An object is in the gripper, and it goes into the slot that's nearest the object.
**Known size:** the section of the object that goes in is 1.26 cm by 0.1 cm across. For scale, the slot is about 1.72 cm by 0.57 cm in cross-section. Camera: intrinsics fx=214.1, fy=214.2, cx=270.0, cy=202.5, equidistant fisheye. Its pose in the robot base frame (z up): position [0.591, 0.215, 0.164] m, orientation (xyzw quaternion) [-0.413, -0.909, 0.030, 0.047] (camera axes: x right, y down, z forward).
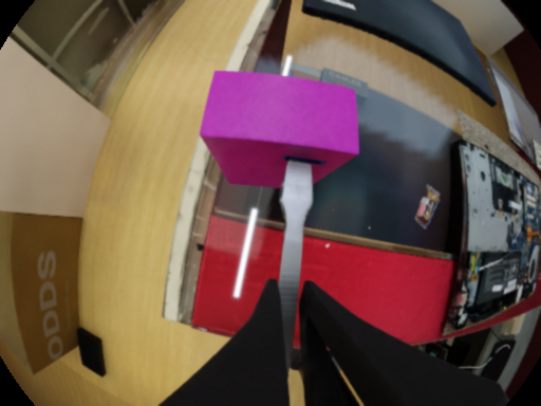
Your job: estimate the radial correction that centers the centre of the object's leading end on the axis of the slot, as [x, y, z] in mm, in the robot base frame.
[-1.9, 2.6, -6.1]
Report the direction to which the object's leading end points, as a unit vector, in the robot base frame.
[-0.81, -0.59, -0.02]
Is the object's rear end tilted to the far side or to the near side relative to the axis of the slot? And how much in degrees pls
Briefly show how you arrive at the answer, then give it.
If it were straight, the object would be seen about 72° from end-on
It's seen about 72° from end-on
Its rear end leans 72 - 72 = 0°
Final answer: 0°
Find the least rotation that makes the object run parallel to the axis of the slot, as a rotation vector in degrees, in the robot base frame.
[-1, 1, 0]
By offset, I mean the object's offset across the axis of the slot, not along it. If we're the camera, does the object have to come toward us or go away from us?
away from us
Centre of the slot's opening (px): (304, 160)
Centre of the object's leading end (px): (299, 160)
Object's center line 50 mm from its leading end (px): (289, 280)
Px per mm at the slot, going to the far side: 0.7
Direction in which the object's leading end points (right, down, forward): [0.09, -0.99, 0.11]
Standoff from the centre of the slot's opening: 2.3 mm
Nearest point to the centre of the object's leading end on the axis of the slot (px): (303, 165)
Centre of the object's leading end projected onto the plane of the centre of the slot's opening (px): (299, 155)
